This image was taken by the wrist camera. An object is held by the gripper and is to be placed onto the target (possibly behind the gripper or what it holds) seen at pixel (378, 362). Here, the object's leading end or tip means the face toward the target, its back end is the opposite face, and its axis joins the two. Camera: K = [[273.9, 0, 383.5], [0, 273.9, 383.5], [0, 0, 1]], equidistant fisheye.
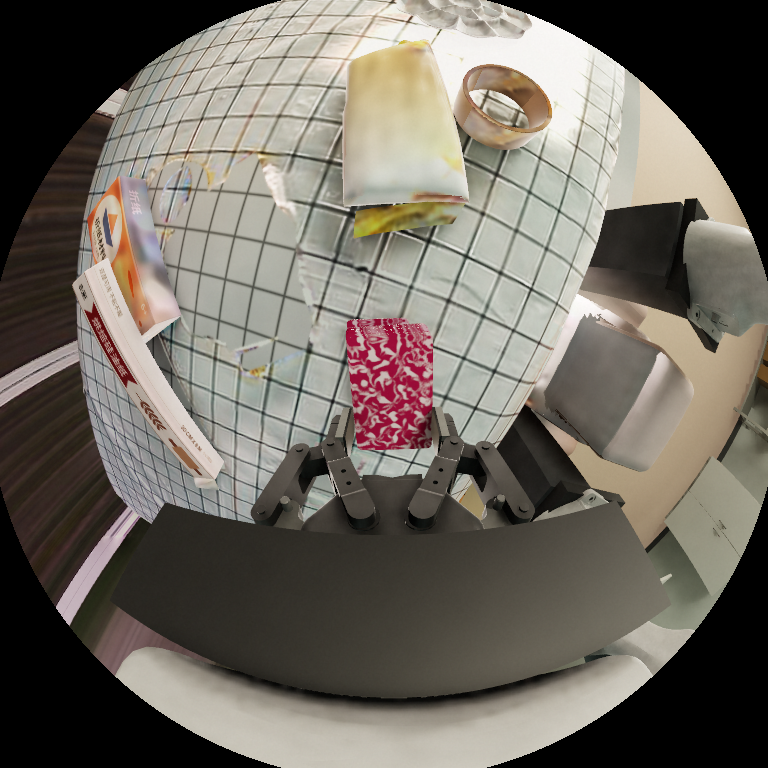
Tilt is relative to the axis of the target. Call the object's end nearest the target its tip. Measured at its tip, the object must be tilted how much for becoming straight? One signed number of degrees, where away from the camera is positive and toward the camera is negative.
-7°

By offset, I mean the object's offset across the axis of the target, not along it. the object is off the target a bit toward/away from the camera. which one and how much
toward, 9.1 mm

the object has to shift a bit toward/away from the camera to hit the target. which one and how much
away, 9.1 mm

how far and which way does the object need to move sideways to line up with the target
11.5 mm left

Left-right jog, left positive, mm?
11.5 mm

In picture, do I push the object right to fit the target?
No
